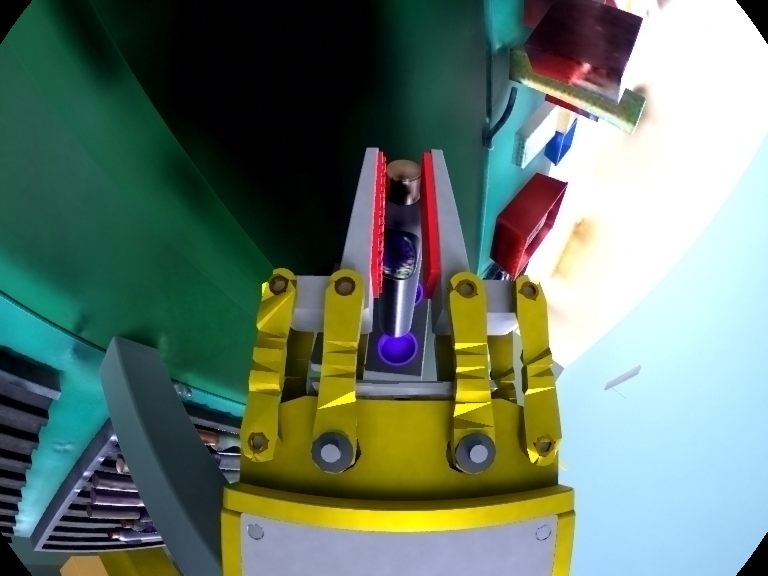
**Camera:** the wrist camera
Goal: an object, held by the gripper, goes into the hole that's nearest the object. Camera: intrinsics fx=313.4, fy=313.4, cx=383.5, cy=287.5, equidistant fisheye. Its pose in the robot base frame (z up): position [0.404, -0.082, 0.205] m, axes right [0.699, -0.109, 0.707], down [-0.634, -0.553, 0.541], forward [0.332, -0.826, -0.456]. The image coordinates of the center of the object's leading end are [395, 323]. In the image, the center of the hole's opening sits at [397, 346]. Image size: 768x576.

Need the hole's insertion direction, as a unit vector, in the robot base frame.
[0.00, -1.00, 0.00]
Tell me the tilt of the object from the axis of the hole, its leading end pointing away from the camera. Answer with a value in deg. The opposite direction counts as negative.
2
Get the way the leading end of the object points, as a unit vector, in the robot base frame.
[-0.06, -0.99, -0.09]
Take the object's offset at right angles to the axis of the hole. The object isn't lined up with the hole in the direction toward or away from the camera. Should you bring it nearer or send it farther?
Nearer
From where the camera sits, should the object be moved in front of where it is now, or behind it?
in front
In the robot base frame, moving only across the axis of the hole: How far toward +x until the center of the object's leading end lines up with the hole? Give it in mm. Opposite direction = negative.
-5.4
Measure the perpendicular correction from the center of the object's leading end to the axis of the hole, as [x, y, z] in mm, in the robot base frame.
[-5.4, 0.0, 4.7]
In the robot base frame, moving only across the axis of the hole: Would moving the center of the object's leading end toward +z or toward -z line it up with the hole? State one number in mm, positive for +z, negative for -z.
4.7
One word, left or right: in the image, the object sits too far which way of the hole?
right
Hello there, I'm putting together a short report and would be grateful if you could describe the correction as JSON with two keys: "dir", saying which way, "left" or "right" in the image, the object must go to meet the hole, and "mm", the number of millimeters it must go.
{"dir": "left", "mm": 1.4}
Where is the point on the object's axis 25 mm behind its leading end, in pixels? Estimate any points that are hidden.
[396, 309]
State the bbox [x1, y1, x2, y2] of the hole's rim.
[379, 330, 415, 363]
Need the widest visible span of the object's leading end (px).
32 px
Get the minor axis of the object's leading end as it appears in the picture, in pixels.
28 px
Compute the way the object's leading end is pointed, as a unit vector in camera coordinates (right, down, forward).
[0.00, 0.54, 0.84]
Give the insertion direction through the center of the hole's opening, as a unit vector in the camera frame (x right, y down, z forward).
[0.11, 0.55, 0.83]
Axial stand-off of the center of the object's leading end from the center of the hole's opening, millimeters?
31.5 mm
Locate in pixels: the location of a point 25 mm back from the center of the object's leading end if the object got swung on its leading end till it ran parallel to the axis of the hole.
[392, 308]
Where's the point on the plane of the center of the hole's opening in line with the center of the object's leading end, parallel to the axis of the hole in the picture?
[397, 339]
